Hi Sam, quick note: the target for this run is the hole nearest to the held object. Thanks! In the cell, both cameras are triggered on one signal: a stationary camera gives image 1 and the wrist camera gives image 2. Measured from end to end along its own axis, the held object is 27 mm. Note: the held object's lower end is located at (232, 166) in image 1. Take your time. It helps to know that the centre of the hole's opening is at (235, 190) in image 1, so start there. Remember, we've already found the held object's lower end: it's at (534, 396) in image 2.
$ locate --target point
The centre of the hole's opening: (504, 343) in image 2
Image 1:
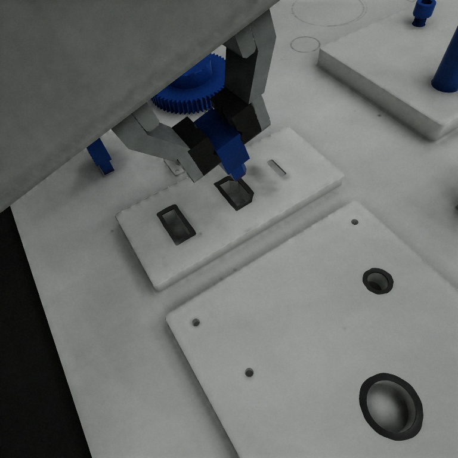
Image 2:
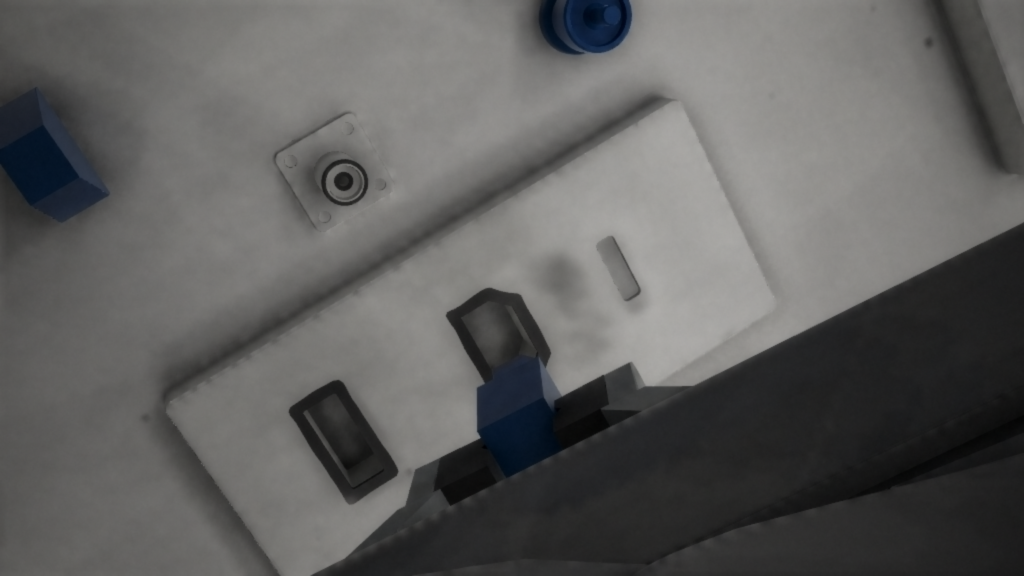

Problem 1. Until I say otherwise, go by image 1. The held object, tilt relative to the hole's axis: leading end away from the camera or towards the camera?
Away
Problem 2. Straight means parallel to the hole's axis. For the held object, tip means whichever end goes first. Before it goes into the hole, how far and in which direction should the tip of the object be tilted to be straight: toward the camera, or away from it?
6° toward the camera
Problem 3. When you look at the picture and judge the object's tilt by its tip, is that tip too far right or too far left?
The tip is too far right.
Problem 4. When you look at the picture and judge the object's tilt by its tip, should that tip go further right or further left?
The tip should go further left.
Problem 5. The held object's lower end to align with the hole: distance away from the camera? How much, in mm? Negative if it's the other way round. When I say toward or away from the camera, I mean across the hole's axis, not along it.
+3.9
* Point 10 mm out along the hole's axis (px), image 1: (234, 178)
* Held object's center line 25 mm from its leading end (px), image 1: (215, 131)
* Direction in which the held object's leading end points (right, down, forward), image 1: [0.29, 0.42, 0.86]
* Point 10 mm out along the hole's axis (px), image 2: (517, 356)
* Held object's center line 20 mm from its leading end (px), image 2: (539, 446)
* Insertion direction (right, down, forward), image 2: [-0.25, -0.21, 0.94]
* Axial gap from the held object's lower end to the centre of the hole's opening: 23.1 mm
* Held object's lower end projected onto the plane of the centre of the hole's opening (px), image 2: (502, 362)
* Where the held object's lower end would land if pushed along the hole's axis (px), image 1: (235, 196)
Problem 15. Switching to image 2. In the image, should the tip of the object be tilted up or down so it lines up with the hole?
down
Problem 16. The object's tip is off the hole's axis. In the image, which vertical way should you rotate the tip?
Down
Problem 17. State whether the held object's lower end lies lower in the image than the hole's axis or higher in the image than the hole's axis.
Lower
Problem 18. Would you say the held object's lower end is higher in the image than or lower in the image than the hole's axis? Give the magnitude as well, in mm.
Lower, 3.9 mm
